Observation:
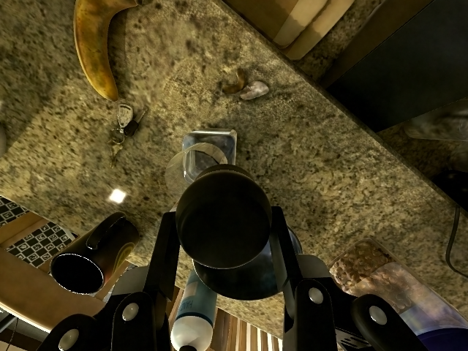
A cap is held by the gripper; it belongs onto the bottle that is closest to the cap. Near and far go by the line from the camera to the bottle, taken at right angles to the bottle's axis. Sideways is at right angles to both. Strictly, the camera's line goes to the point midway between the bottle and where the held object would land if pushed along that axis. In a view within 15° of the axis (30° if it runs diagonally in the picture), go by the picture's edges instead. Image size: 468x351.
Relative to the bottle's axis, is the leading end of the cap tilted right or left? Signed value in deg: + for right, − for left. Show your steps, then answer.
Leading end at [224, 196]
30 mm back along its center line: [224, 220]
If it were straight, that would be at [220, 220]
The difference has a component of 3.9 px right
At about 1.83 px/mm, that's 3.9 / 1.83 = 2.1 mm
Its tail end leans asin(2.1 / 30) = 4° that way, so its leading end points left
Answer: -4
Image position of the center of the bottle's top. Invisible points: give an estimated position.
[194, 180]
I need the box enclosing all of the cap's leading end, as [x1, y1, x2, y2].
[190, 163, 258, 224]
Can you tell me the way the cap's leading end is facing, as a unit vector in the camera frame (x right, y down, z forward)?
[-0.05, -0.32, 0.95]
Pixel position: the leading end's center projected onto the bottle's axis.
[192, 183]
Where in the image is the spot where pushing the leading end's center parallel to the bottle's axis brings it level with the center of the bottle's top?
[225, 192]
